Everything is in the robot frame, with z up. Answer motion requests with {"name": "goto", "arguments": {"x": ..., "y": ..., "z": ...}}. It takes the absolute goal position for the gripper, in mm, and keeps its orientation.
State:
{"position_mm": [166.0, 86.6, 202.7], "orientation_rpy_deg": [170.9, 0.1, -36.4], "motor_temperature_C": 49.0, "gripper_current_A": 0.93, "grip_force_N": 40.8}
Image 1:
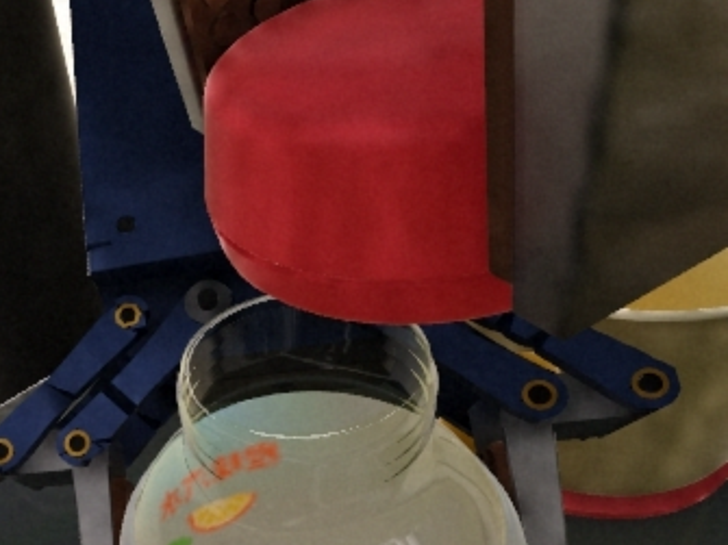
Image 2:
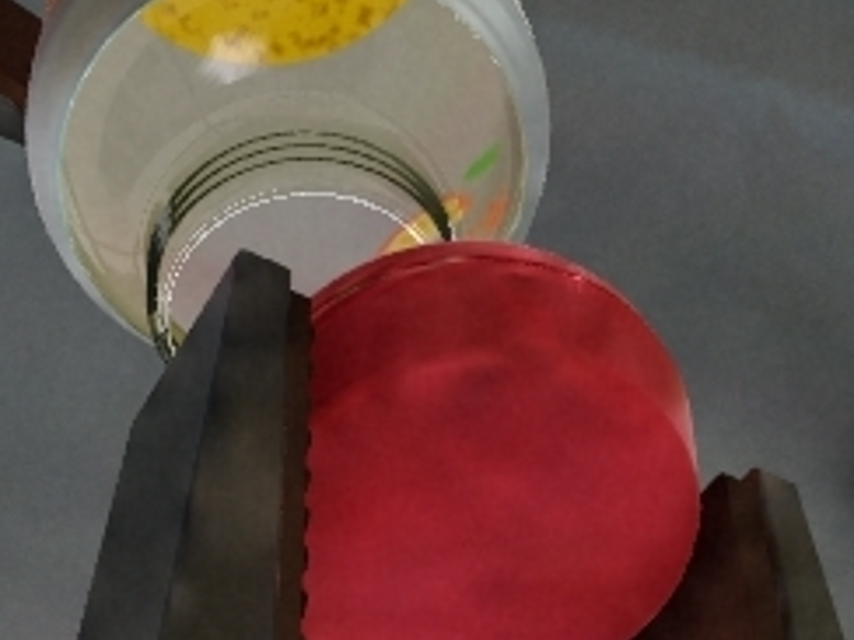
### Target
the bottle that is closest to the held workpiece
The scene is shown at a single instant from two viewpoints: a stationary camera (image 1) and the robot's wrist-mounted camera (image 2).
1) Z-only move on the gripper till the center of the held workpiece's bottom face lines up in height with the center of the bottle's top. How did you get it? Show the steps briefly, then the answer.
Now at [166.0, 86.6, 202.7]
Move by [0.0, 0.0, -20.5]
x: 166.0 + 0.0 = 166.0
y: 86.6 + 0.0 = 86.6
z: 202.7 - 20.5 = 182.2
So: {"name": "goto", "arguments": {"x": 166.0, "y": 86.6, "z": 182.2}}
